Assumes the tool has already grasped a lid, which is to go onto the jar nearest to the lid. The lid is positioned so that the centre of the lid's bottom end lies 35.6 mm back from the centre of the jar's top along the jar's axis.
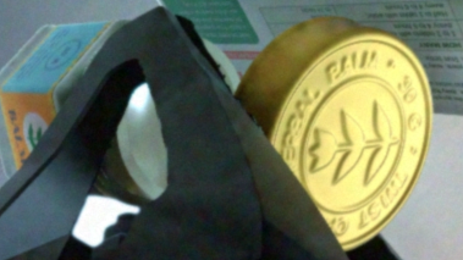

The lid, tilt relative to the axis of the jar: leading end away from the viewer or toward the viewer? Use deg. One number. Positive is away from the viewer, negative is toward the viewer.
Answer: +7
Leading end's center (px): [314, 128]
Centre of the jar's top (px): [186, 119]
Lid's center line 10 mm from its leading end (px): [354, 144]
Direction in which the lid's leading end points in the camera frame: [-0.58, -0.20, 0.79]
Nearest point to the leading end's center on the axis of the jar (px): [317, 128]
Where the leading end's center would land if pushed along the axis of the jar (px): [183, 119]
